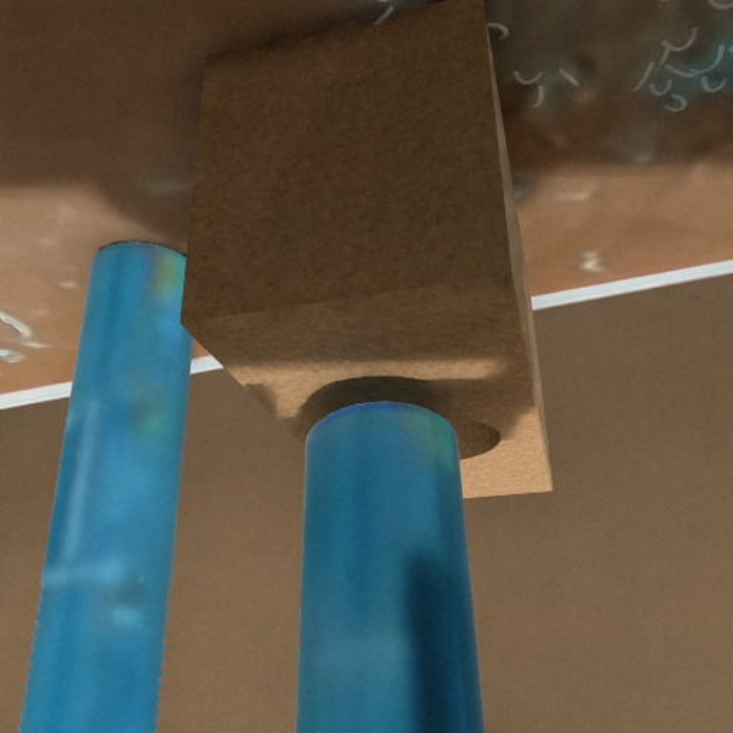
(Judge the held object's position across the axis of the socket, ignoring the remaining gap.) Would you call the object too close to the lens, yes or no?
Yes
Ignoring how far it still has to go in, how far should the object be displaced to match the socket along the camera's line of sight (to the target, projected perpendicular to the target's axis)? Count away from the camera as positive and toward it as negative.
+18.4 mm
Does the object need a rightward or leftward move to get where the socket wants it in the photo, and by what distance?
Rightward, 7.8 mm
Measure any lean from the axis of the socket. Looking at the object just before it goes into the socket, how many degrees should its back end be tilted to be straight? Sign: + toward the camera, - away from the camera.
-11°
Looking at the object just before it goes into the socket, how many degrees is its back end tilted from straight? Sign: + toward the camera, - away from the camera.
+11°
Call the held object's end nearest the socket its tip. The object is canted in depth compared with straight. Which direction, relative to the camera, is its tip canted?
Away from the camera
